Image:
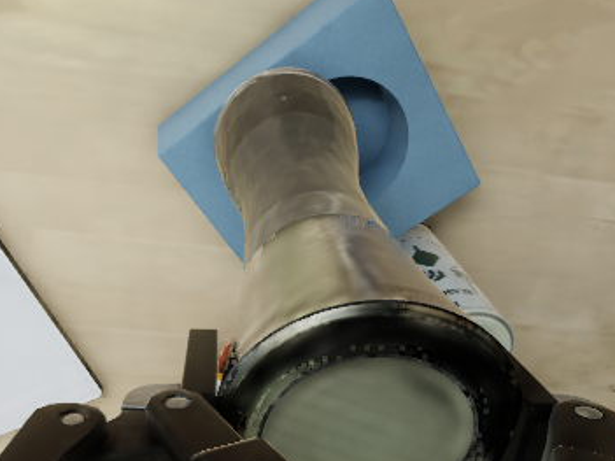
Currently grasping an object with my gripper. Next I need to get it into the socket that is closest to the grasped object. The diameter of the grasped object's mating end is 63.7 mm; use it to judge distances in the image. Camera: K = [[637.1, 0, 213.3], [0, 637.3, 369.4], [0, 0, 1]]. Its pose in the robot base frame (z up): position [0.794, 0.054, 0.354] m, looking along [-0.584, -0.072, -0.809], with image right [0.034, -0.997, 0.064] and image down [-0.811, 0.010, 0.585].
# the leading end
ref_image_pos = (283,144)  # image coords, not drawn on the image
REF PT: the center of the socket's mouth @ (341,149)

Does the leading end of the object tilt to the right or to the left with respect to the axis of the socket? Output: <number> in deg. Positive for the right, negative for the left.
4
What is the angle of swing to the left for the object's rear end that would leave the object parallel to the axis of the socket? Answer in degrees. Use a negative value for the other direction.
-4
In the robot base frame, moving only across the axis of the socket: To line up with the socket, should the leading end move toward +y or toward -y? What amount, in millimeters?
-y, 31.0 mm
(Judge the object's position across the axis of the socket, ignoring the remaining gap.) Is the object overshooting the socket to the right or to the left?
left
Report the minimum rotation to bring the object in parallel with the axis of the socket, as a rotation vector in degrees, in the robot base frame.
[4, 1, 0]
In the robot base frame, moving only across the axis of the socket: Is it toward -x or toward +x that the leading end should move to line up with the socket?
-x
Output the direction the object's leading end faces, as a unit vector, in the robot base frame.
[0.03, -0.07, -1.00]
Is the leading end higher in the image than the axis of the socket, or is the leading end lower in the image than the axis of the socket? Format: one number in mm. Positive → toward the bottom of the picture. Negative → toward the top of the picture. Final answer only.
-7.5
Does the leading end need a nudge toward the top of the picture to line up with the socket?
no
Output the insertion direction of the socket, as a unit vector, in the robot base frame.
[0.00, 0.00, -1.00]
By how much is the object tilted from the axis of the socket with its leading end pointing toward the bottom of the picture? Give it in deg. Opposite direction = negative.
-1
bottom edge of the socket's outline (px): (334,213)
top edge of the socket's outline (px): (350,75)
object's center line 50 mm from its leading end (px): (294,186)
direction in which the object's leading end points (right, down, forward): [0.01, -0.60, 0.80]
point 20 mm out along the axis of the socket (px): (351,162)
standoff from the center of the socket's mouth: 15.7 mm
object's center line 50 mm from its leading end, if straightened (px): (303,183)
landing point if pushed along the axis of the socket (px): (278,133)
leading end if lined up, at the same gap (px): (349,159)
